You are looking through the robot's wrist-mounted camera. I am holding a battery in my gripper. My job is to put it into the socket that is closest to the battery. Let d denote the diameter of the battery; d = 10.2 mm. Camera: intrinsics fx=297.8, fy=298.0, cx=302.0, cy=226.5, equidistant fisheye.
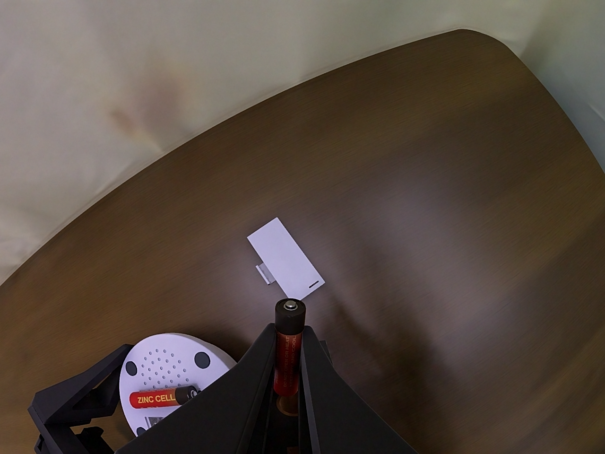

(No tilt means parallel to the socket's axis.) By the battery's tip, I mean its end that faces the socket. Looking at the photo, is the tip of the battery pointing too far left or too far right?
It's pointing too far left.

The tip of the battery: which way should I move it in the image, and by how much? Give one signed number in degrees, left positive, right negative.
-6°

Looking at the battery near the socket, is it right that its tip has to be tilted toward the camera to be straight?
Yes

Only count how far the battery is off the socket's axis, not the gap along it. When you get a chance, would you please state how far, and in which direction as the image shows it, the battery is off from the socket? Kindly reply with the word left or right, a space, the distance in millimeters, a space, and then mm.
left 3.0 mm

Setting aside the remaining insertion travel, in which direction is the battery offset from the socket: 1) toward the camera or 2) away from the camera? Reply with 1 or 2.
2

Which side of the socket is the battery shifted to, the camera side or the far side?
The far side, 7.4 mm.

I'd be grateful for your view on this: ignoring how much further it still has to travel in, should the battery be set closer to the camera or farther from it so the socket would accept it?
closer
